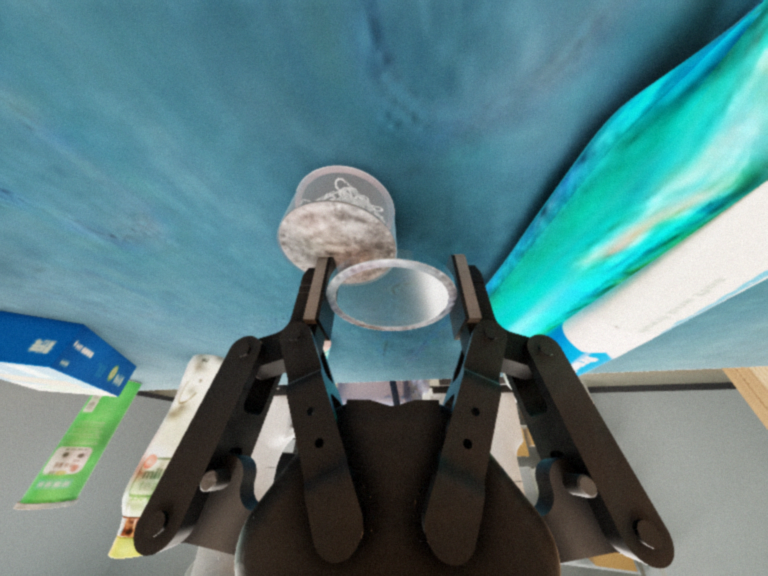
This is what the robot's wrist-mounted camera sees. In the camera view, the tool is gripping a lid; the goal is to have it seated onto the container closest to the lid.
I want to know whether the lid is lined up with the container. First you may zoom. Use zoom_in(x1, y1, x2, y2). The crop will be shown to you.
zoom_in(230, 80, 580, 430)
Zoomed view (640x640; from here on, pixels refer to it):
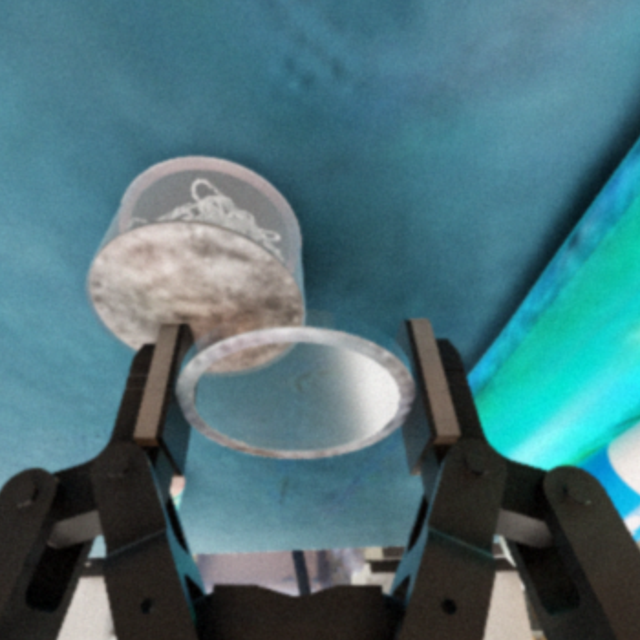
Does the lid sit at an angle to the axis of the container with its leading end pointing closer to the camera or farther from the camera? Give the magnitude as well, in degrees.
1 deg farther
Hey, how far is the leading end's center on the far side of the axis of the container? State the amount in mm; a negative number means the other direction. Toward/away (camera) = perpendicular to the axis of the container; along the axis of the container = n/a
6.1
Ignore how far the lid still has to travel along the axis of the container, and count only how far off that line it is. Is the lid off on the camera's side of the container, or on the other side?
the other side
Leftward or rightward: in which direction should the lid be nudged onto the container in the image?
Leftward
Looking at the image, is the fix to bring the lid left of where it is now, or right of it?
The fix is to bring it left.
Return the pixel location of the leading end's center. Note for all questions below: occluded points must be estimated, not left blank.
[294, 389]
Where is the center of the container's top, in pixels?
[199, 311]
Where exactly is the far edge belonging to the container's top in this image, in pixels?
[201, 373]
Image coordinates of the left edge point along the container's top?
[88, 300]
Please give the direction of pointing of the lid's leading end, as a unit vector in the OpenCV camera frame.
[0.02, -0.82, 0.58]
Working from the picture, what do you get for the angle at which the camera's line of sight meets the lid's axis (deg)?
56
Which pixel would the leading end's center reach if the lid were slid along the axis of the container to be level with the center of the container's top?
[295, 336]
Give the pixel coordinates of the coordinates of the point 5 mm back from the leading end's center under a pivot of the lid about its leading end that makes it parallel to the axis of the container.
[294, 405]
